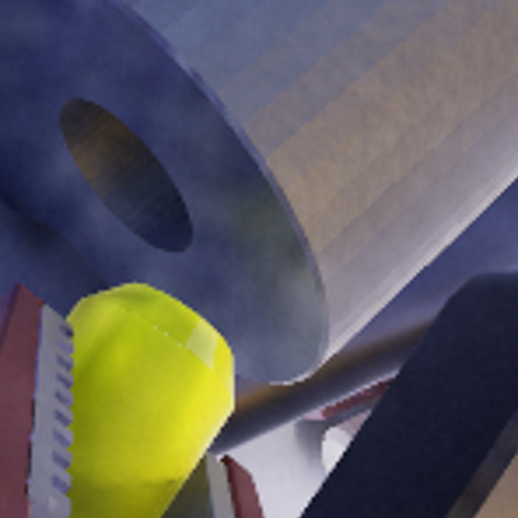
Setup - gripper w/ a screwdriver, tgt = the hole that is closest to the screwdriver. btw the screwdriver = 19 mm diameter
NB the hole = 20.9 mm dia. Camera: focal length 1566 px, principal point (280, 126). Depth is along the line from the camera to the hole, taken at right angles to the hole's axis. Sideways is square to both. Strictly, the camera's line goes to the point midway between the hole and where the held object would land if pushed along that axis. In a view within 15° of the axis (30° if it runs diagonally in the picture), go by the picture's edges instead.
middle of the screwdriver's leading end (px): (178, 322)
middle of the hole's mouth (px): (124, 176)
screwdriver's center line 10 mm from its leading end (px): (122, 402)
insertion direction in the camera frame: [0.68, -0.57, 0.45]
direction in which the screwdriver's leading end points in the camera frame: [0.52, -0.74, 0.41]

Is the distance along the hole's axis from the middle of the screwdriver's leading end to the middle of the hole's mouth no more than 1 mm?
no
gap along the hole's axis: 10 mm
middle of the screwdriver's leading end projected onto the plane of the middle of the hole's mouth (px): (244, 264)
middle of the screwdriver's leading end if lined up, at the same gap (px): (59, 229)

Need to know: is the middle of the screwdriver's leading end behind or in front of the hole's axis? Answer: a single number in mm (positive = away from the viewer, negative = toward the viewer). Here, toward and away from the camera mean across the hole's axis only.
-10

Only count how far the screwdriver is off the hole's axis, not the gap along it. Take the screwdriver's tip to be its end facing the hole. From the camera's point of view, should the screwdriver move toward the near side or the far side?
Toward the far side.

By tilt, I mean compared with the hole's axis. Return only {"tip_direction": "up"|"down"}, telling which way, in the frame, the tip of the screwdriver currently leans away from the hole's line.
{"tip_direction": "up"}
